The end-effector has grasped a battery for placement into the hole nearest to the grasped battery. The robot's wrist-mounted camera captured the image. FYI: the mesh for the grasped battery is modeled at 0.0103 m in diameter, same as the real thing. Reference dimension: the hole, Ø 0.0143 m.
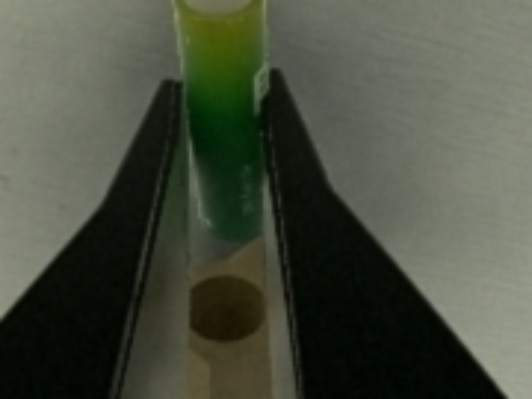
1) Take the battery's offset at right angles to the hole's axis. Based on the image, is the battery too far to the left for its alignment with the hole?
No

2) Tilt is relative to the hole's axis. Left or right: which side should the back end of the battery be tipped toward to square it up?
Right

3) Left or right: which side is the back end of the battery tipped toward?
Left

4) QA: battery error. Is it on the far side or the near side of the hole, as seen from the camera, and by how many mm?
Near side, 1.5 mm

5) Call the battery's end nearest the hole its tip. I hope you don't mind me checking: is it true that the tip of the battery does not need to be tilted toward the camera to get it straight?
No

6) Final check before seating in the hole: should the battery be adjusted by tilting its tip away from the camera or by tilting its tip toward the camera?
It should be adjusted by tilting its tip 9° toward the camera.

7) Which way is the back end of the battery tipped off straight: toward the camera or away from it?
The back end is tipped toward the camera.
